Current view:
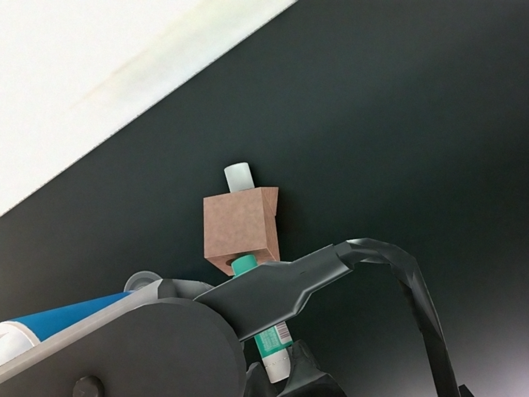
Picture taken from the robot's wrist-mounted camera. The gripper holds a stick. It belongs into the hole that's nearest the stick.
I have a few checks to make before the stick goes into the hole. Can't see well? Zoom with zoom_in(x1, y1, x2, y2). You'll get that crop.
zoom_in(170, 210, 350, 390)
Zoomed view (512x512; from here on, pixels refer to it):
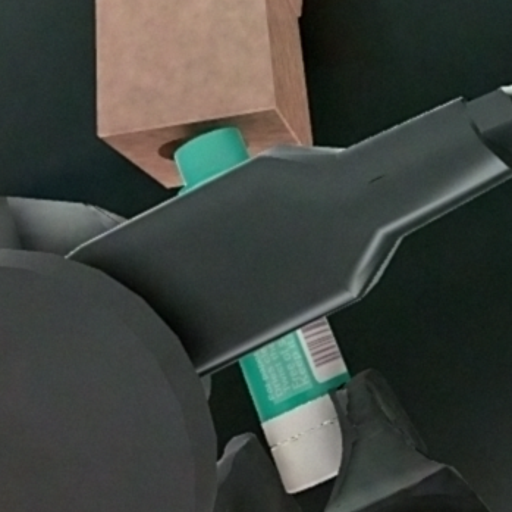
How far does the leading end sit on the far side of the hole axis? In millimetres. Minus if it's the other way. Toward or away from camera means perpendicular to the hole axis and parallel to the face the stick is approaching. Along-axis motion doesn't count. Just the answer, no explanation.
-15.2
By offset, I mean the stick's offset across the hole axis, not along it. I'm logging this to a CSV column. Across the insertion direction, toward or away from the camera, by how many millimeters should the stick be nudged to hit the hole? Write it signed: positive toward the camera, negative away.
-15.2
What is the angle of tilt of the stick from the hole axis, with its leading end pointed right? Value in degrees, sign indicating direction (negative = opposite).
-17
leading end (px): (207, 143)
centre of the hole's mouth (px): (203, 148)
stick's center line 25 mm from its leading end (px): (249, 253)
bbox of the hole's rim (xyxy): [157, 134, 249, 162]
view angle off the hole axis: 73 degrees
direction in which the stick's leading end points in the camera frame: [-0.38, -0.83, 0.40]
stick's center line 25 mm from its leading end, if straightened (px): (214, 261)
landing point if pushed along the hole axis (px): (205, 128)
